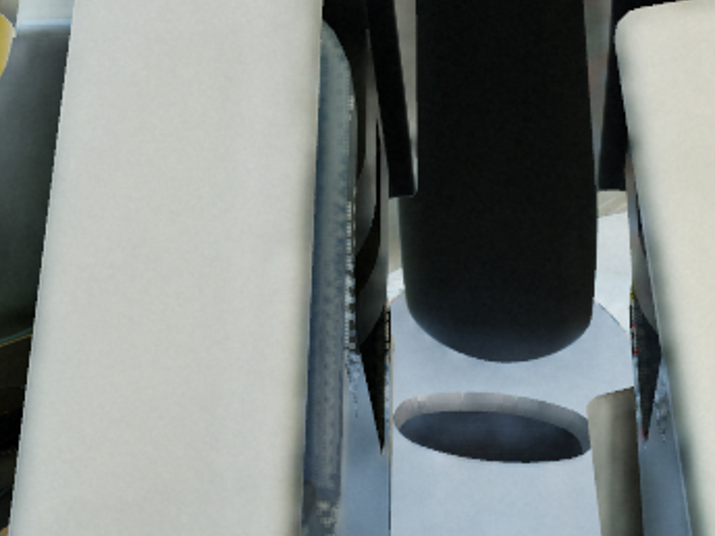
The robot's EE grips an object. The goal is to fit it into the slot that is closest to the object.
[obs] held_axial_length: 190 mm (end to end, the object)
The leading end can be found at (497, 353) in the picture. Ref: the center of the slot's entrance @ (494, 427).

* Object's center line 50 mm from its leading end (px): (501, 68)
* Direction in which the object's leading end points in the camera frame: [0.00, 0.60, 0.80]
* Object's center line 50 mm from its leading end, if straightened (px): (515, 264)
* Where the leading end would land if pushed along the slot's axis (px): (494, 369)

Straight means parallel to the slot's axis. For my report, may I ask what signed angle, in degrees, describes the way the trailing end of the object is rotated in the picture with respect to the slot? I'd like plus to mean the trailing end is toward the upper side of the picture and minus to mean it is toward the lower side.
+20.0°

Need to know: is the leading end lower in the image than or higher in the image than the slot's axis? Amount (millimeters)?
Higher, 6 mm

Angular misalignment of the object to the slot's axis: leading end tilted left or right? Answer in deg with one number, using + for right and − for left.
1.1
